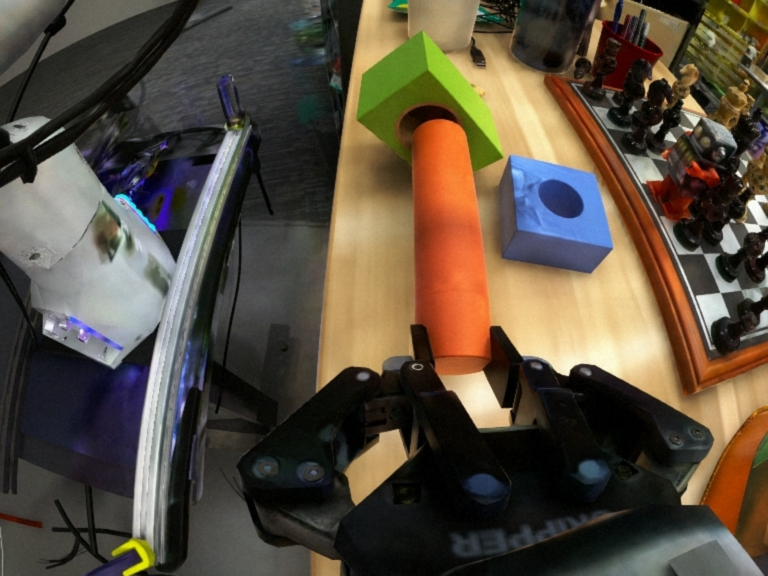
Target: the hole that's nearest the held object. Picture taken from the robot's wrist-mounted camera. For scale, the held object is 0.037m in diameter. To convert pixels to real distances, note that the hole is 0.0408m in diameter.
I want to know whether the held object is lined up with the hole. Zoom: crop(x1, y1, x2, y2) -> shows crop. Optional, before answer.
crop(320, 50, 570, 300)
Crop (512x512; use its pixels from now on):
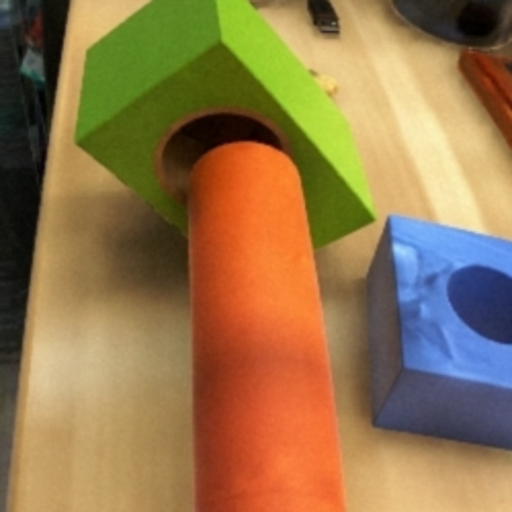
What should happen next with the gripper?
Shift the held object 6 mm left and 5 mm towards the camera. Then push it straight in.
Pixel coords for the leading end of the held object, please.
x=243, y=184
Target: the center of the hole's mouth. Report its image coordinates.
x=223, y=163
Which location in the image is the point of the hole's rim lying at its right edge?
x=286, y=158
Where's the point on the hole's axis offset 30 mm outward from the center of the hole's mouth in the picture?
x=229, y=223
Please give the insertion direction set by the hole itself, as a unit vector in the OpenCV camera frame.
[0.02, -0.89, 0.46]
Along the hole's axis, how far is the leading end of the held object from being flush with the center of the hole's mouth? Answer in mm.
6 mm
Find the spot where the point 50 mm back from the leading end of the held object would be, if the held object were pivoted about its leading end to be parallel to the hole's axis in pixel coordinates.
x=256, y=296
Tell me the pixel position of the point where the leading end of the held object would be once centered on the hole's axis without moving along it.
x=224, y=174
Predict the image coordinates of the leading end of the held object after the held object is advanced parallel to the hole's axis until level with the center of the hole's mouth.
x=242, y=173
